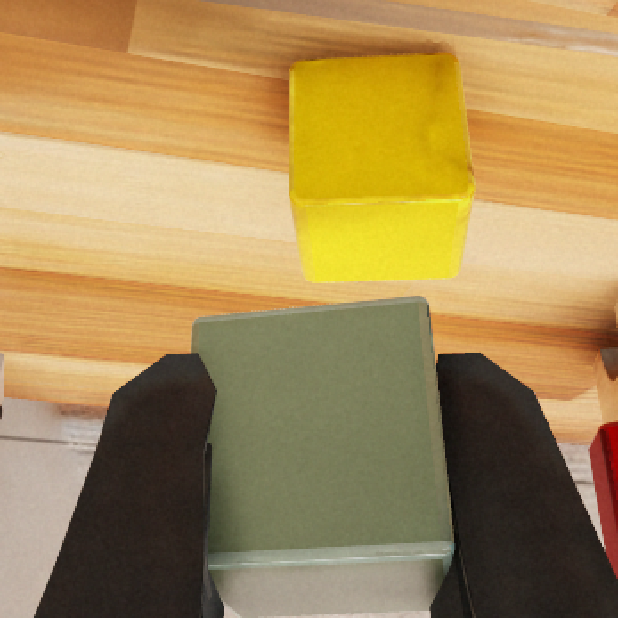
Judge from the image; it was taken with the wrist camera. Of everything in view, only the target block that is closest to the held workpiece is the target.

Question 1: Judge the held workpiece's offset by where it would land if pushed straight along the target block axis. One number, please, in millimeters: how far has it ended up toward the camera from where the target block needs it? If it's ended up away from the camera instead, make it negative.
+19.3 mm
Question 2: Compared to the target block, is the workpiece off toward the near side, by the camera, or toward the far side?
Toward the near side, 19.3 mm.
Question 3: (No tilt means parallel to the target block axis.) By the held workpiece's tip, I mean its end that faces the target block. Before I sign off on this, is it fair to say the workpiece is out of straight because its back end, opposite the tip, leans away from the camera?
No
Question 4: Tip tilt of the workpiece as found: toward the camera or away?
As found, the tip is tilted 4° away from the camera.
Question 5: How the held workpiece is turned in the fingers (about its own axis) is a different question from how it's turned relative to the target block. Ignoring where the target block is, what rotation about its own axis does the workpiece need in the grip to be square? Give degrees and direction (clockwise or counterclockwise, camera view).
9° clockwise
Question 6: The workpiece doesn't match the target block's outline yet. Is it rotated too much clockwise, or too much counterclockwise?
It's rotated too much counterclockwise.
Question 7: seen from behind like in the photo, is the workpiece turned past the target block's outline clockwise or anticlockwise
anticlockwise
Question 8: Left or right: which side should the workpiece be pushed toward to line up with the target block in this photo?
right
